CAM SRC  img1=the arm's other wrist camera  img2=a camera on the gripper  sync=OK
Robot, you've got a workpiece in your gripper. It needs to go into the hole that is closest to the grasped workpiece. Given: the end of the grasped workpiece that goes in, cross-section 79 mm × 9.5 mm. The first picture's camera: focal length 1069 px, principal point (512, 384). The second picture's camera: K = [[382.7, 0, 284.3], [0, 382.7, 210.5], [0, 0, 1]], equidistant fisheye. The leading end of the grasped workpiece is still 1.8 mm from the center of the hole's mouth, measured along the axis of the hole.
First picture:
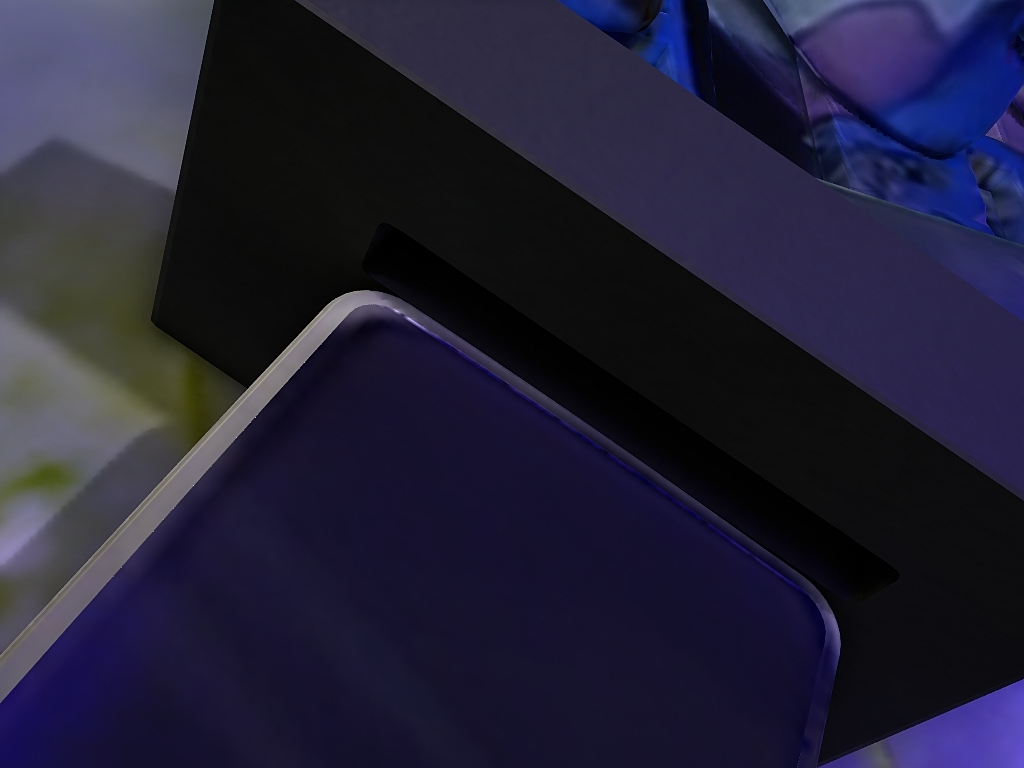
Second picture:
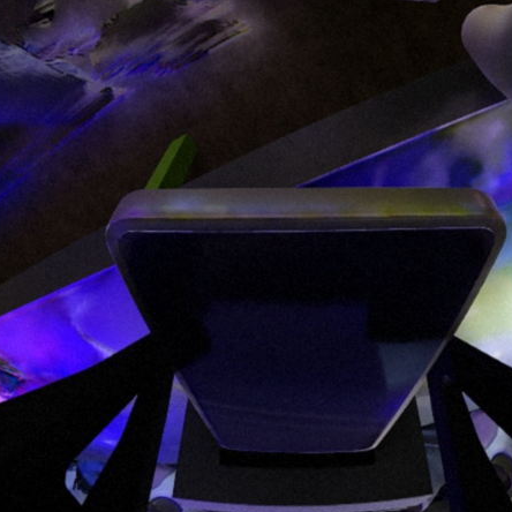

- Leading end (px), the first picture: (594, 454)
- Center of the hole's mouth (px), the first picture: (625, 418)
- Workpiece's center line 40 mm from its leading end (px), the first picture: (472, 692)
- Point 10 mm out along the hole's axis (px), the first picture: (596, 471)
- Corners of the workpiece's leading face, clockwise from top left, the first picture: (391, 283), (828, 585), (785, 615), (367, 326)
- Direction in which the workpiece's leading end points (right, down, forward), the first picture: [0.38, -0.60, 0.71]
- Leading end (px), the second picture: (297, 444)
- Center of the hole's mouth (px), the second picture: (297, 458)
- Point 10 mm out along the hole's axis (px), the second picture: (297, 452)
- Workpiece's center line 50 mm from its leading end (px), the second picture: (299, 415)
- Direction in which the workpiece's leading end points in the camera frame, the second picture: [0.01, 0.76, 0.65]
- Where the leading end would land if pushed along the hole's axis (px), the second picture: (297, 445)
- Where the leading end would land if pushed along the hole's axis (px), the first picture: (599, 445)
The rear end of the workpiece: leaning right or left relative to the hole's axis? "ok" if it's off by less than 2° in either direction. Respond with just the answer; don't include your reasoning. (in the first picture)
ok
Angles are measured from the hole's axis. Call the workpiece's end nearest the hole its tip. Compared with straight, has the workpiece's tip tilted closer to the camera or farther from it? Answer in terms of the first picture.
Farther from the camera.
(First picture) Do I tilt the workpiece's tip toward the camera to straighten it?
Yes.
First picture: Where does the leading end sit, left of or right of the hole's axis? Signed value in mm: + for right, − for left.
-1.3
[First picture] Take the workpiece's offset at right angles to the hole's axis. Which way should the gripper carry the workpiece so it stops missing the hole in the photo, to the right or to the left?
It should carry it to the right.
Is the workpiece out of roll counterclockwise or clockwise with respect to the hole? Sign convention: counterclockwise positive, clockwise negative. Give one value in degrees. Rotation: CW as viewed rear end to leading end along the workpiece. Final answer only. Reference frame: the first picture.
-1
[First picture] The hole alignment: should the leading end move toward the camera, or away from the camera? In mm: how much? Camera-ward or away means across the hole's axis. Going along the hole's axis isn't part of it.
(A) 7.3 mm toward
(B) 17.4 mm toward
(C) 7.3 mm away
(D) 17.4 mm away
A
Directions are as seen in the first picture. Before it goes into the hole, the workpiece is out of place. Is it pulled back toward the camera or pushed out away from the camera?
Pushed out
